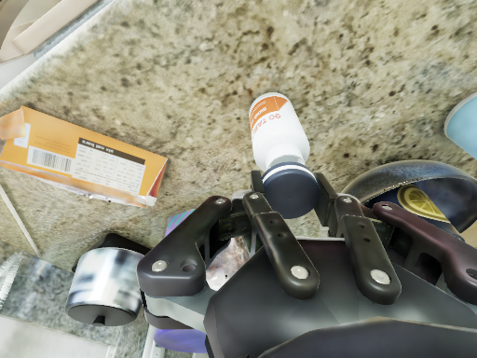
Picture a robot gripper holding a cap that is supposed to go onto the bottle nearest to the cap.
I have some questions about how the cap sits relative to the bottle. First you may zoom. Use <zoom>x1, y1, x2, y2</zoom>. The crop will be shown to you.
<zoom>200, 110, 320, 230</zoom>
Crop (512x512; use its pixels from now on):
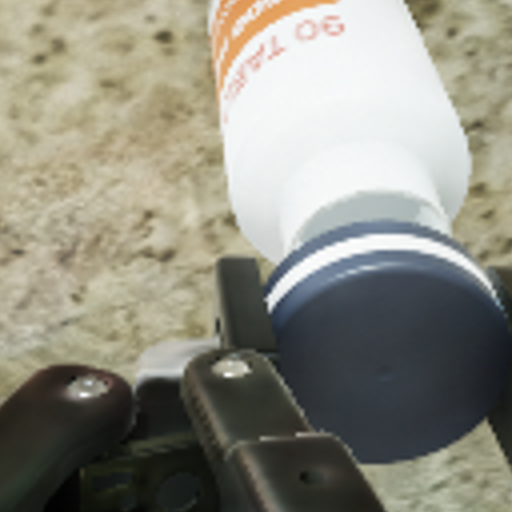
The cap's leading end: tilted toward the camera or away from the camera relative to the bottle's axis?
away
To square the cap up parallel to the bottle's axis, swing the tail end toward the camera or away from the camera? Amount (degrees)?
away, 10°
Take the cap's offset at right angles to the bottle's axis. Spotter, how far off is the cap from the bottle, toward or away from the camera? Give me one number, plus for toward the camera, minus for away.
+10.3 mm
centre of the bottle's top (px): [368, 254]
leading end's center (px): [371, 322]
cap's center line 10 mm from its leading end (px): [380, 357]
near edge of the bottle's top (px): [352, 192]
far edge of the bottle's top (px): [383, 309]
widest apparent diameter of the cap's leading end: 242 px
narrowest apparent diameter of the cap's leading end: 193 px
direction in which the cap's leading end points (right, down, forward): [0.03, -0.54, 0.84]
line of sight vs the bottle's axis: 41°
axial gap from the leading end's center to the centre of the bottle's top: 28.5 mm
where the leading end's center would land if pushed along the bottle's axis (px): [344, 218]
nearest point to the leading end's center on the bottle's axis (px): [398, 358]
